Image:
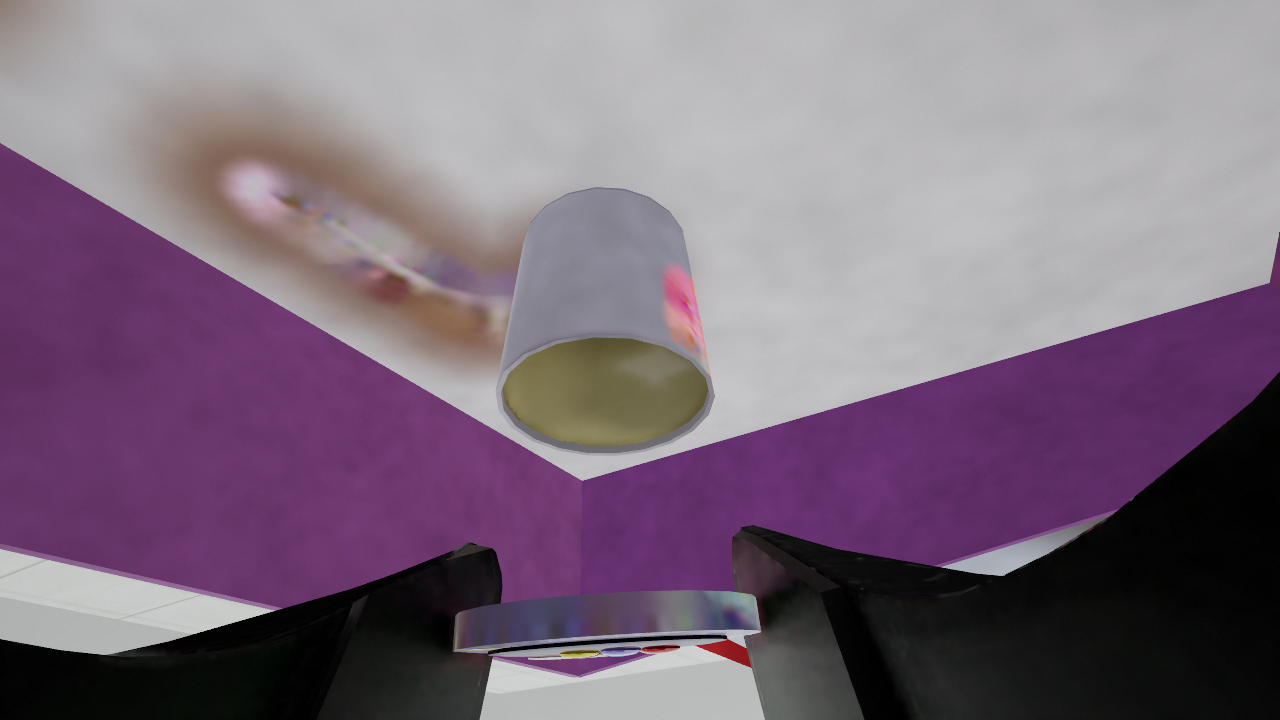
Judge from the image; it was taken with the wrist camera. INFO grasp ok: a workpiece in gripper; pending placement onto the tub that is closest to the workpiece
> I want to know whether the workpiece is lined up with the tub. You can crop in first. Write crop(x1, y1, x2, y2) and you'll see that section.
crop(360, 190, 890, 720)
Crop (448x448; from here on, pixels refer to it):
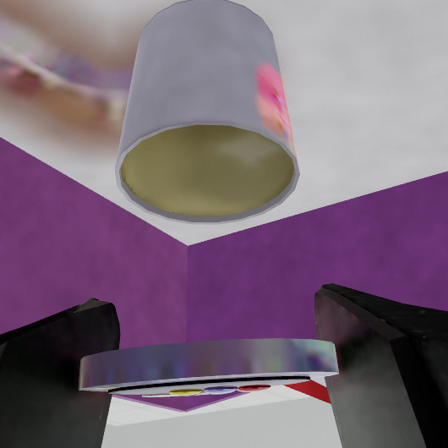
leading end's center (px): (209, 354)
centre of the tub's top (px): (208, 180)
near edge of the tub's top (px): (207, 144)
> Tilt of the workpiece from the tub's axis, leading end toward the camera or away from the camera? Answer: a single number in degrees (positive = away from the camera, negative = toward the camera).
-10
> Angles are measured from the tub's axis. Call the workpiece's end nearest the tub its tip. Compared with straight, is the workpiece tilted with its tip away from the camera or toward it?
It's tilted with its tip toward the camera.
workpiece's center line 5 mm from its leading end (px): (210, 383)
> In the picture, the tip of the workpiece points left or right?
left
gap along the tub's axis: 39.9 mm
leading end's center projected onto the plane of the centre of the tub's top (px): (208, 180)
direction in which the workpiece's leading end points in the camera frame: [-0.06, -0.89, 0.45]
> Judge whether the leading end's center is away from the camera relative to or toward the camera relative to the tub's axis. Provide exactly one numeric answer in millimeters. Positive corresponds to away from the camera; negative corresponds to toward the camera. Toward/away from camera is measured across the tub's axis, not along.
0.0
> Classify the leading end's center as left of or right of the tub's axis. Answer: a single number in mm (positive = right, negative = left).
+0.1
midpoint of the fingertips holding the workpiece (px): (209, 288)
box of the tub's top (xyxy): [149, 145, 266, 210]
